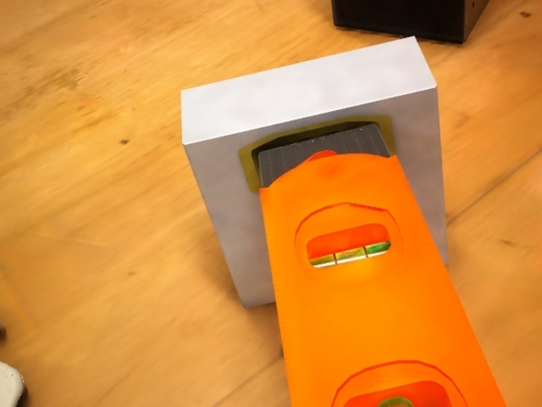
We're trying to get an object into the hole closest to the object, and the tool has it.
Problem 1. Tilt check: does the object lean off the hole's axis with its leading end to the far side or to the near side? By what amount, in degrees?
far side, 8°
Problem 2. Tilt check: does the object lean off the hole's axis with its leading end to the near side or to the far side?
far side
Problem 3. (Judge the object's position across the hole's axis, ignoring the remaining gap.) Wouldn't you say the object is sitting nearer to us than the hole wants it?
Yes
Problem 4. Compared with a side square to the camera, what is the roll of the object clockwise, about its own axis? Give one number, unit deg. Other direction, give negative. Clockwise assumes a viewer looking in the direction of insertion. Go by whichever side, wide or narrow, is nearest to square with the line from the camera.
3
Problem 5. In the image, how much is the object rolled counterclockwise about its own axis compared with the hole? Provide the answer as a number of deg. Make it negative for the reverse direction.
0
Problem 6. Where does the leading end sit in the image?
[318, 147]
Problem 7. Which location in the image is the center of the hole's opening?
[317, 154]
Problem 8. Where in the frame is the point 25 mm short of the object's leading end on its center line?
[330, 190]
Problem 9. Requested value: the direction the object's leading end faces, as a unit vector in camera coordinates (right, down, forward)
[-0.09, -0.57, 0.81]
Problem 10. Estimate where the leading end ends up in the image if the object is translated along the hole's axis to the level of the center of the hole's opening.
[316, 140]
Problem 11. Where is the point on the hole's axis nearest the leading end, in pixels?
[319, 161]
